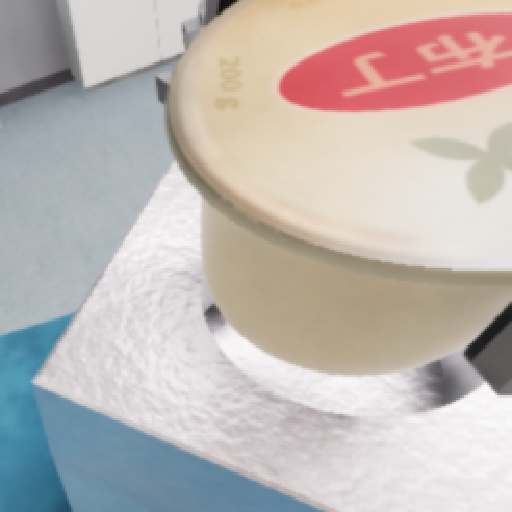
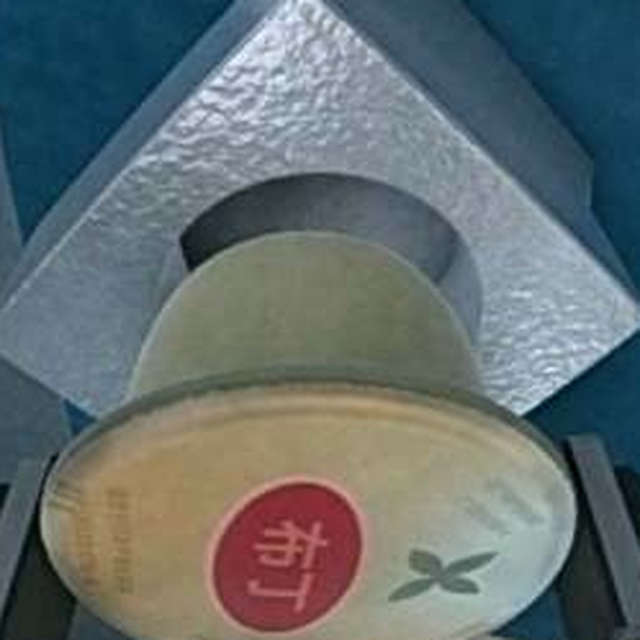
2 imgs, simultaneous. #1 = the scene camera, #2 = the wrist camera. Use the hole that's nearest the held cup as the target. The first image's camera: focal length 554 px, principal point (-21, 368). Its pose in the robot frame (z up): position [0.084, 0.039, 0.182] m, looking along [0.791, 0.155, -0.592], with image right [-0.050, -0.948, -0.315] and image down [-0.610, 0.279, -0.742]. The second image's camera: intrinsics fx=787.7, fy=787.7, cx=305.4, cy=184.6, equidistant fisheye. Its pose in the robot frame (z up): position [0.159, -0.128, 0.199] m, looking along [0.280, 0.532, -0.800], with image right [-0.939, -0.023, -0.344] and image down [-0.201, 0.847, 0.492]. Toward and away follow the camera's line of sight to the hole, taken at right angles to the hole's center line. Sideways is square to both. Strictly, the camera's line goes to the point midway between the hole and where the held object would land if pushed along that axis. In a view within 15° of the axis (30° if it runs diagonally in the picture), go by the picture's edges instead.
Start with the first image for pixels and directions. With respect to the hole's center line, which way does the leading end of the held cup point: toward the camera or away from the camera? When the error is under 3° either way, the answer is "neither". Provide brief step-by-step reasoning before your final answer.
Leading end at (333, 277)
50 mm back along its center line: (429, 74)
If it were straight, that would be at (435, 69)
The difference has a component of 6.1 px toward the camera
At about 4.29 px/mm, that's 6.1 / 4.29 = 1.4 mm
Its rear end leans asin(1.4 / 50) = 2° that way, so its leading end points away from the camera
Final answer: neither
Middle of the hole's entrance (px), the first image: (344, 295)
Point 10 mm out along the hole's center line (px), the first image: (359, 267)
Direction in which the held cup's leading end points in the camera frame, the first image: [0.24, 0.49, 0.84]
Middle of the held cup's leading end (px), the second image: (306, 345)
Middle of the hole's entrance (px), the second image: (320, 318)
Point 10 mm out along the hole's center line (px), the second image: (320, 352)
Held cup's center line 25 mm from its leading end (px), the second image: (307, 444)
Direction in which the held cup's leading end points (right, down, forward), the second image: [-0.01, -0.50, 0.87]
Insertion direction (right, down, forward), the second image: [0.00, -0.47, 0.88]
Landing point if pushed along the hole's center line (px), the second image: (306, 329)
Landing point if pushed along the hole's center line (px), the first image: (326, 290)
